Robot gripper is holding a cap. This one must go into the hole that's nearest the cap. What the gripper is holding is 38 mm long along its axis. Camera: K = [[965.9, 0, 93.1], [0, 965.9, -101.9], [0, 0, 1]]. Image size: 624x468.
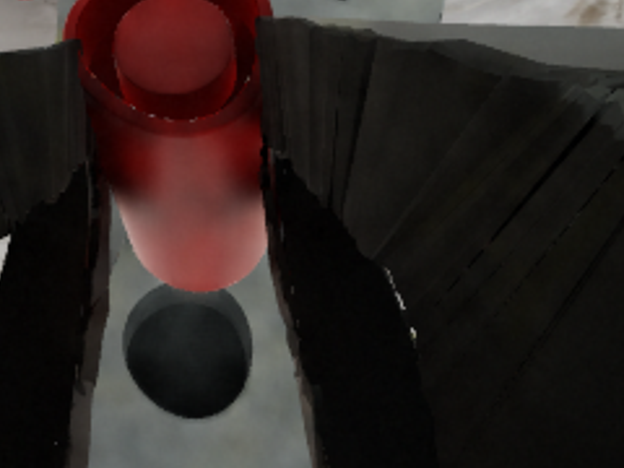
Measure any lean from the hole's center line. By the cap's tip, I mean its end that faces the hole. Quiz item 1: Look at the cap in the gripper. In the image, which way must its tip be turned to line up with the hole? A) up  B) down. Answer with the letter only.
A

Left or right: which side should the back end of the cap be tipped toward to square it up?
Right
